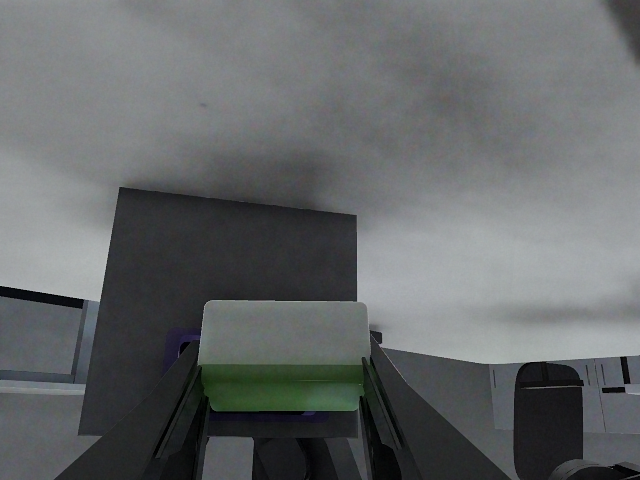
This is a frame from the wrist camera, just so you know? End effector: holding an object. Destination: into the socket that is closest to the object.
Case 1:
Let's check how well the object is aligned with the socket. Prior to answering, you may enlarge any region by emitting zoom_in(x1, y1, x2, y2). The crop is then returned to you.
zoom_in(130, 100, 510, 480)
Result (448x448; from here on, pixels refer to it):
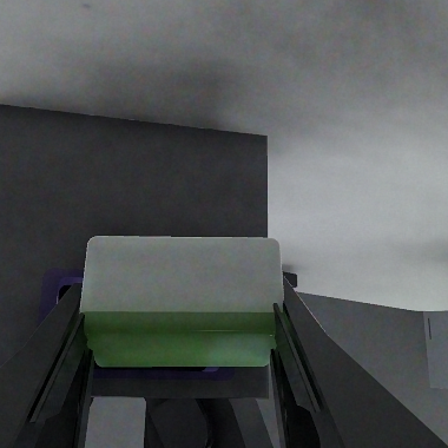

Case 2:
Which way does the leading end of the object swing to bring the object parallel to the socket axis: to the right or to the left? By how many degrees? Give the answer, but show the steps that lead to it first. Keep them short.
Leading end at (184, 324)
30 mm back along its center line: (184, 290)
If it were straight, that would be at (205, 317)
The difference has a component of 20.7 px to the left
At about 3.67 px/mm, that's 20.7 / 3.67 = 5.6 mm
Its rear end leans asin(5.6 / 30) = 11° that way, so its leading end points to the right
Answer: left, 11 degrees

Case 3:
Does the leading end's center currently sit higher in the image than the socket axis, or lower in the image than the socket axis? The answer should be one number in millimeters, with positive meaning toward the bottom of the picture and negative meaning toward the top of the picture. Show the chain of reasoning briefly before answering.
Leading end at (184, 324), socket at (140, 324)
Gap along the axis ≈ 8.8 mm
Pushed straight in, it lands at (178, 326)
Its miss has a component of 1.6 px toward the bottom of the picture
Scale that way ≈ 3.2 px/mm
Offset = 1.6 / 3.2 = 0.5 mm
Answer: 0.5

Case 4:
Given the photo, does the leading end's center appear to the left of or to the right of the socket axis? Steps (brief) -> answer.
Leading end at (184, 324), socket at (140, 324)
Gap along the axis ≈ 8.8 mm
Pushed straight in, it lands at (178, 326)
Its miss has a component of 38.6 px to the right
Scale that way ≈ 3.08 px/mm
Offset = 38.6 / 3.08 = 12.5 mm
Answer: right

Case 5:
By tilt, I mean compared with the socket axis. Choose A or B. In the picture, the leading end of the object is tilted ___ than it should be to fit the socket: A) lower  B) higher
A

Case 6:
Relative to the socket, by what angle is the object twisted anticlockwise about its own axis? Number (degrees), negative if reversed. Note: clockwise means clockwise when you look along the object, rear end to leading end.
0

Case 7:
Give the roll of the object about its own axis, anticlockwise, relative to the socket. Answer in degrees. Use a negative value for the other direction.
0
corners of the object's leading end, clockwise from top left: (104, 284), (264, 285), (268, 367), (96, 368)
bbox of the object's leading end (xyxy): [96, 284, 268, 368]
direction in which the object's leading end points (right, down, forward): [-0.06, 0.54, 0.84]
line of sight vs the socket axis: 8 degrees
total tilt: 17 degrees
